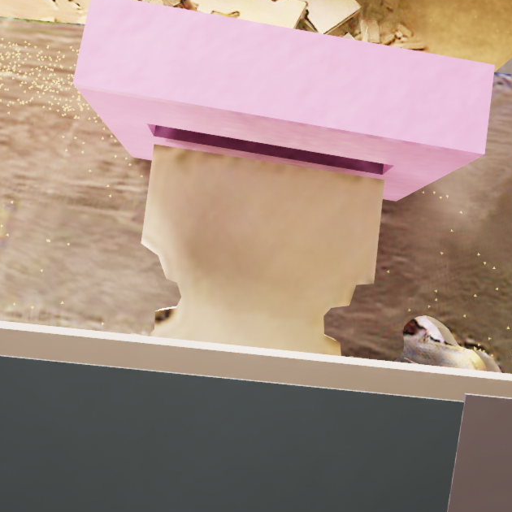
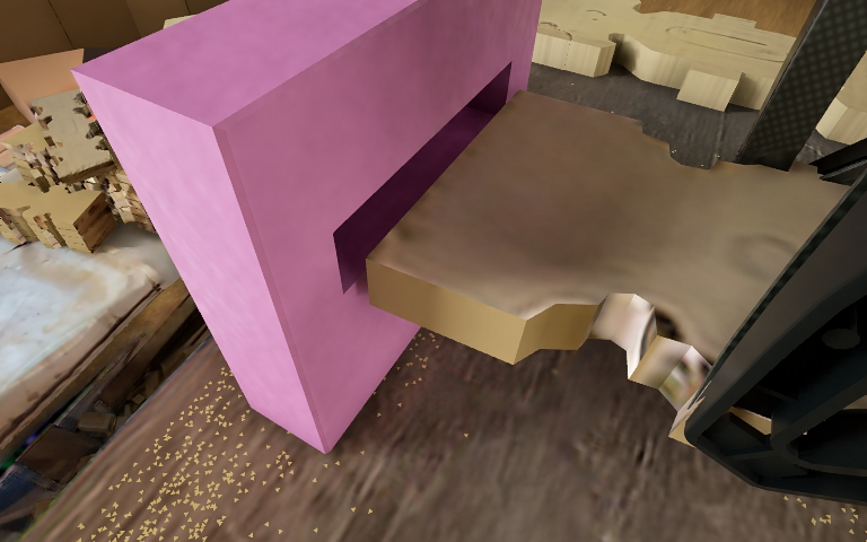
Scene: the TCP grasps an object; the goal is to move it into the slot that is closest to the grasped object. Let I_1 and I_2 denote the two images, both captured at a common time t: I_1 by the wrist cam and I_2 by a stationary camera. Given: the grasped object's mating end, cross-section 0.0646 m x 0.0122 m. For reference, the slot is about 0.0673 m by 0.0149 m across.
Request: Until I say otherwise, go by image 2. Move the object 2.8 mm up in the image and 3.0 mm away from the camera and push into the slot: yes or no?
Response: No. That move goes the wrong way. Shift the object 2.8 mm up in the image and 3.0 mm towards the camera. Then push it straight in.
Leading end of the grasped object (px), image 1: (269, 165)
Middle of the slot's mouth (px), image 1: (270, 150)
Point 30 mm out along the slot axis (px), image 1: (252, 256)
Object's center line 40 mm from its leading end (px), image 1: (248, 306)
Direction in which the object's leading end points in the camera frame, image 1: [0.14, -0.98, 0.16]
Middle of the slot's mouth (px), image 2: (439, 161)
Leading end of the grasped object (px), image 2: (454, 181)
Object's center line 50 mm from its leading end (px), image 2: (706, 270)
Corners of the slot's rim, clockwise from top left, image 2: (332, 232), (512, 60), (503, 118), (343, 294)
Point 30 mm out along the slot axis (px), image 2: (581, 212)
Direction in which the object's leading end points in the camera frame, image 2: [-0.87, -0.37, 0.32]
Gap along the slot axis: 3.4 mm
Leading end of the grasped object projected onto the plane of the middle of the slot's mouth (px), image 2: (440, 176)
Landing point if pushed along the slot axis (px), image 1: (271, 153)
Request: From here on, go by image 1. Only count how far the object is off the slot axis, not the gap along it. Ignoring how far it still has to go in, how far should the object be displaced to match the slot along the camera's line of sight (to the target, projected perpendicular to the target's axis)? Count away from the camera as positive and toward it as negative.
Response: -4.1 mm
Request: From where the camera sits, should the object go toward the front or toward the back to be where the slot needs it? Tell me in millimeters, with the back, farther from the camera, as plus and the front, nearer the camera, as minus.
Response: -4.1 mm
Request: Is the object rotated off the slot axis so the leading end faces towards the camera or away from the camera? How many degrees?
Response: Away, 1°
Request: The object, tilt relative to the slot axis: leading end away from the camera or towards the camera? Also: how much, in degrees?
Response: Away, 1°
